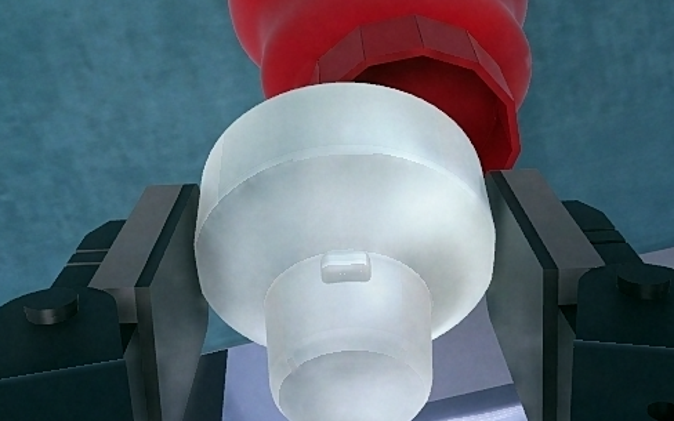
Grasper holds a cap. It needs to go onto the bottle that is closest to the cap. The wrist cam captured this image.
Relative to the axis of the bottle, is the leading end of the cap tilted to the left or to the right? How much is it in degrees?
2 deg right

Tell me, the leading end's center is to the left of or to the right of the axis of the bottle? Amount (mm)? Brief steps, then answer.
Leading end at (342,193), bottle at (412,147)
Gap along the axis ≈ 15.1 mm
Pushed straight on, it lands at (337,141)
Its miss has a component of 73.5 px to the left
Scale that way ≈ 6.16 px/mm
Offset = 73.5 / 6.16 = 11.9 mm
=> 11.9 mm left

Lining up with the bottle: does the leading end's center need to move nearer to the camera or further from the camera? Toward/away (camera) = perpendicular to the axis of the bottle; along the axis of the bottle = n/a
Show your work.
Leading end at (342,193), bottle at (412,147)
Gap along the axis ≈ 15.1 mm
Pushed straight on, it lands at (337,141)
Its miss has a component of 16.3 px nearer to the camera
Scale that way ≈ 5.3 px/mm
Offset = 16.3 / 5.3 = 3.1 mm
=> further

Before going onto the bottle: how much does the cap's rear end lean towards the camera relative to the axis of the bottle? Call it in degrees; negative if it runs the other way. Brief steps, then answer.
Leading end at (342,193)
30 mm back along its center line: (350,359)
If it were straight, that would be at (353,329)
The difference has a component of 31.2 px further from the camera
At about 6.32 px/mm, that's 31.2 / 6.32 = 4.9 mm
Its rear end leans asin(4.9 / 30) = 9° that way, so its leading end points nearer to the camera
=> -9
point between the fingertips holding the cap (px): (345,257)
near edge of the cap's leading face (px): (320,81)
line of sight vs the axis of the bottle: 31 deg
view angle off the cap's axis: 43 deg
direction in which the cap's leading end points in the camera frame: [-0.02, -0.60, 0.80]
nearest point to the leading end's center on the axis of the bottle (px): (424,198)
